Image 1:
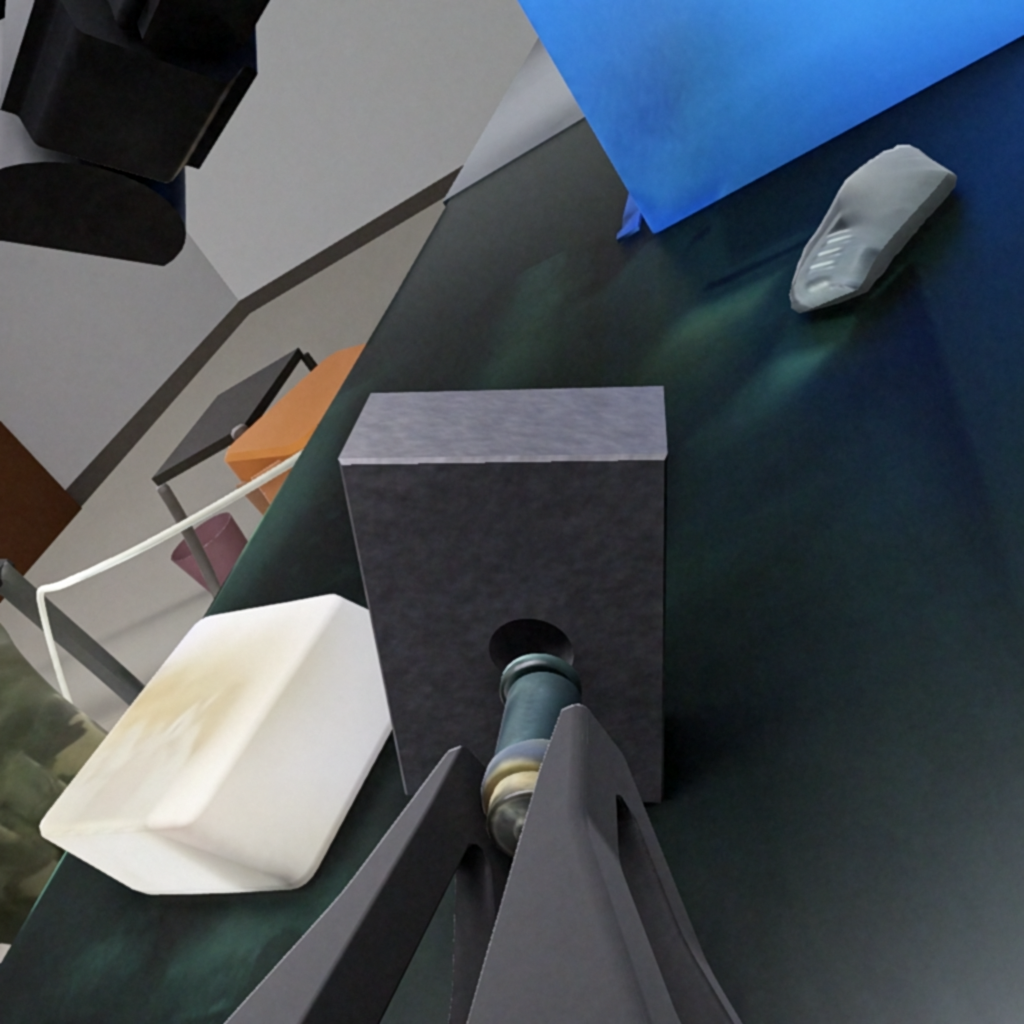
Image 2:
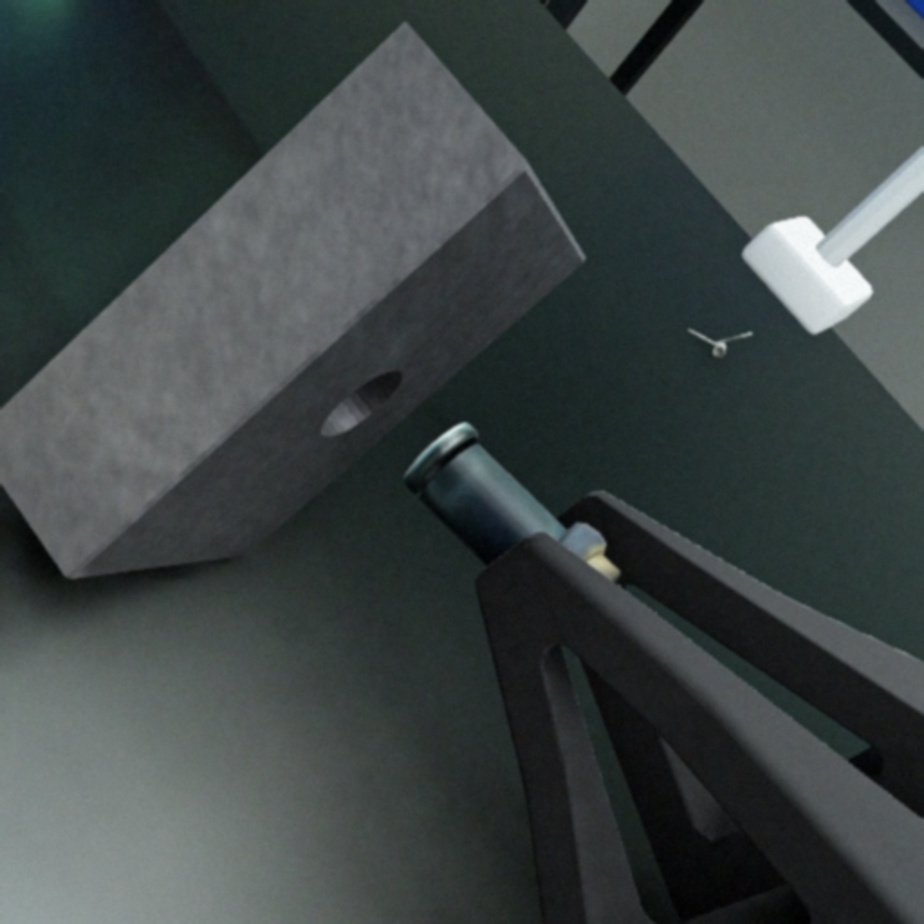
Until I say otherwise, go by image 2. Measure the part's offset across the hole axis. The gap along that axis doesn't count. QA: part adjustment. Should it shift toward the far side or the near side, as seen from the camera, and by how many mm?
Near side, 2 mm

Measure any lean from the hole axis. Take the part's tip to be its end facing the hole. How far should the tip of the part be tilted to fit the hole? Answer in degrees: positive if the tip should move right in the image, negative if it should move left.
+5°

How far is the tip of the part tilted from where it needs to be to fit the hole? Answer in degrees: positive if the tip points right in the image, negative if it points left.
-5°

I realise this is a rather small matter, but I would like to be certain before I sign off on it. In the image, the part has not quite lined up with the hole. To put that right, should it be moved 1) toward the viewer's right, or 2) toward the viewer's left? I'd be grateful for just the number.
2
